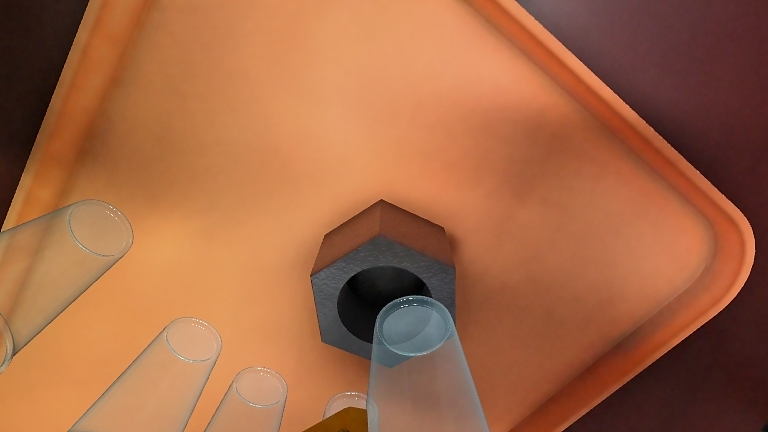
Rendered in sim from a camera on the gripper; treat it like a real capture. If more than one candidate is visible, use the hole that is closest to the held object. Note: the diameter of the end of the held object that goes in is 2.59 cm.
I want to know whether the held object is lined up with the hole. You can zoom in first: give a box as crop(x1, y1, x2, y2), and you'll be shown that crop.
crop(270, 152, 550, 432)
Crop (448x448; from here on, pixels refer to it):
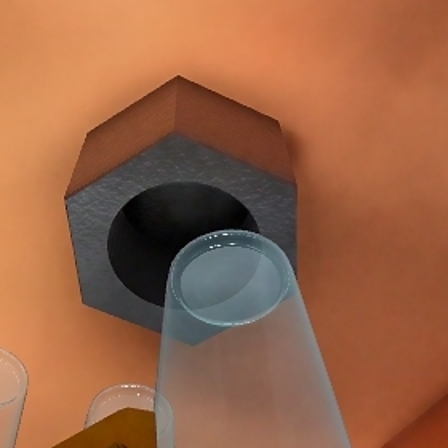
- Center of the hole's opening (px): [184, 248]
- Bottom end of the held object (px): [230, 279]
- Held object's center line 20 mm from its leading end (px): [239, 366]
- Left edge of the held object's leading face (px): [167, 281]
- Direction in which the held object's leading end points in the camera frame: [-0.01, -0.44, 0.90]
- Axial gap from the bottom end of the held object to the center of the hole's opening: 2.3 mm
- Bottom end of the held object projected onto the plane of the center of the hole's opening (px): [229, 271]
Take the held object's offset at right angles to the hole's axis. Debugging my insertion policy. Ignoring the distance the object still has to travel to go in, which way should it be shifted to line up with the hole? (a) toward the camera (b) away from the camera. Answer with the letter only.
a
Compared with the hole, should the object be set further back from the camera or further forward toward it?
Further forward
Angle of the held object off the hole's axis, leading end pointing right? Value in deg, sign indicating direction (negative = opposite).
-1
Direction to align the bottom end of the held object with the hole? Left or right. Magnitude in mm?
8.4 mm left
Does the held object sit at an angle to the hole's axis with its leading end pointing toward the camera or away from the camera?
Toward
